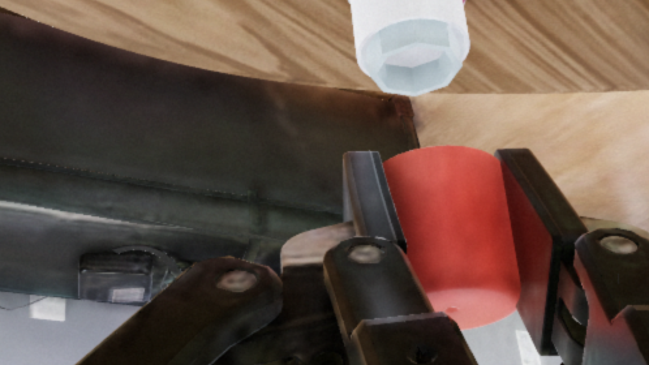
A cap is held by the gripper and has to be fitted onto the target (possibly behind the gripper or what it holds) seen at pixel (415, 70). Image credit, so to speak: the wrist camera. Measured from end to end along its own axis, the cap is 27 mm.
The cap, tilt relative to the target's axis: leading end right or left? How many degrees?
Right, 1°
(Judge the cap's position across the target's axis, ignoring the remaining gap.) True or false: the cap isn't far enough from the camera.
False
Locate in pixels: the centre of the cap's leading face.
x=434, y=179
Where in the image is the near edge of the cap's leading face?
x=429, y=145
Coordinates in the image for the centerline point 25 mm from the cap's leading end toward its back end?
x=450, y=302
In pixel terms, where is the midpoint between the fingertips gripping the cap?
x=433, y=198
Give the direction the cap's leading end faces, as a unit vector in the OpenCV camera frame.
[-0.05, -0.87, 0.50]
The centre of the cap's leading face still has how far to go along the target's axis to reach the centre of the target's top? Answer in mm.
24 mm
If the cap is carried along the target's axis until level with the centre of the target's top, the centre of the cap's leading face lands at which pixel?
x=419, y=75
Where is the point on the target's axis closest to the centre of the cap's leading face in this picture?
x=430, y=175
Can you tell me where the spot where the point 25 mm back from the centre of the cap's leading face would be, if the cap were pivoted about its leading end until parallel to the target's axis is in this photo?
x=452, y=302
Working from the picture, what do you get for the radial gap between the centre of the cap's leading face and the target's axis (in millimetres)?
2 mm
